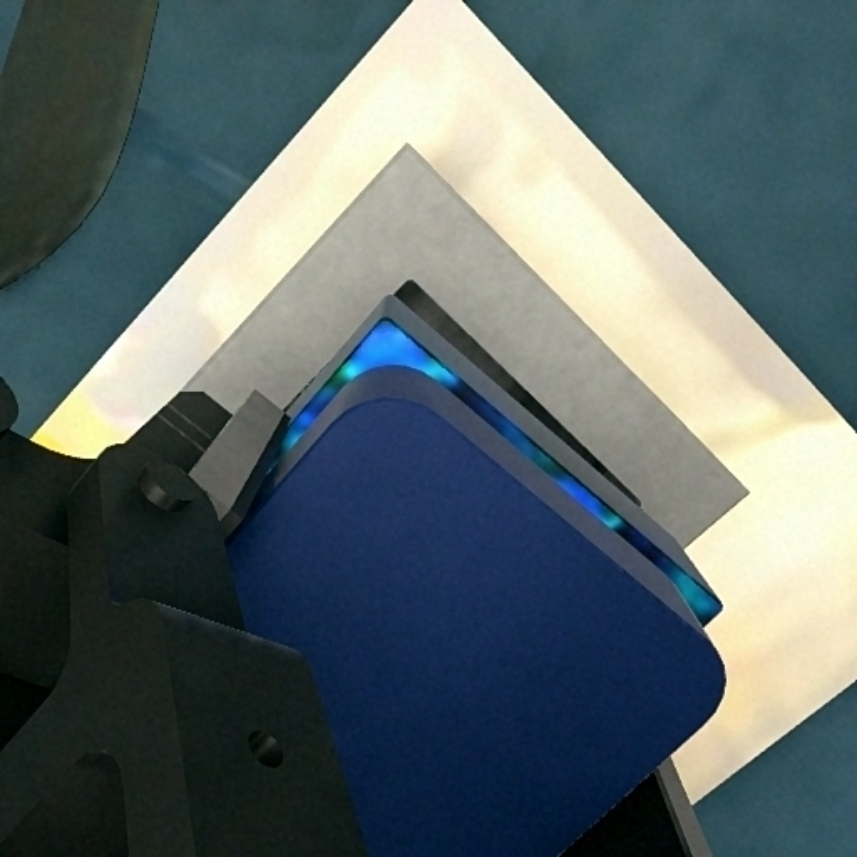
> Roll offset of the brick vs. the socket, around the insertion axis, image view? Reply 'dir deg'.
ccw 3
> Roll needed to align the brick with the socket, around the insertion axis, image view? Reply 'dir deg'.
cw 3
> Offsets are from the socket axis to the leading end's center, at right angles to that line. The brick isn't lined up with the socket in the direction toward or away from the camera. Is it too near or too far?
Too near
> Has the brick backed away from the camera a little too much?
No
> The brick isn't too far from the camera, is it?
No, it isn't.
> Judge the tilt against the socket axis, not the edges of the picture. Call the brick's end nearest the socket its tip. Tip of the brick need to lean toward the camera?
Yes
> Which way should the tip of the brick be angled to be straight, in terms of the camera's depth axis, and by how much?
Toward the camera, 2°
